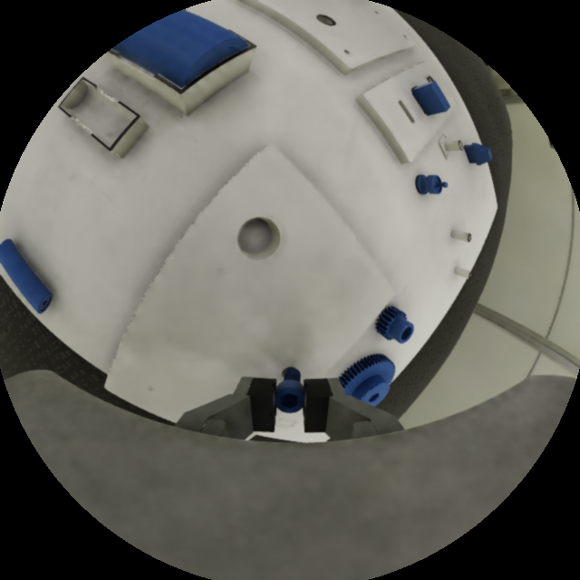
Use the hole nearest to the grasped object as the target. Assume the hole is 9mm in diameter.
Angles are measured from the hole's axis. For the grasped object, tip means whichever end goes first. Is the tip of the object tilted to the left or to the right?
The tip is tilted to the right.
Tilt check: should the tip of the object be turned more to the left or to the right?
left
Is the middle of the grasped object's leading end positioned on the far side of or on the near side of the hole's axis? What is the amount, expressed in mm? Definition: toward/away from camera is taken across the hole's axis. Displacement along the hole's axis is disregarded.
3.6 mm to the near side
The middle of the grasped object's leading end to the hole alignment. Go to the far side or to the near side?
Far side
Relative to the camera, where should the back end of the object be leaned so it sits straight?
Away from the camera
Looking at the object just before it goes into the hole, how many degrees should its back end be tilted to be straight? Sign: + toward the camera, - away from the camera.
-29°
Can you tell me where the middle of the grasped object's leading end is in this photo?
[292, 374]
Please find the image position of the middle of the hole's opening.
[289, 372]
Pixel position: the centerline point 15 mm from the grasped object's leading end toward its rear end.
[291, 386]
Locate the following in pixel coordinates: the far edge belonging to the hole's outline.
[292, 377]
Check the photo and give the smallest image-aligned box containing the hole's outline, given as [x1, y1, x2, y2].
[281, 366, 297, 378]
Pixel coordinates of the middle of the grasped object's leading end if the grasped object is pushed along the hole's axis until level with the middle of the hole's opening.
[289, 367]
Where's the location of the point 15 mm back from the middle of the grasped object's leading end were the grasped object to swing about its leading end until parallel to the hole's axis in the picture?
[303, 394]
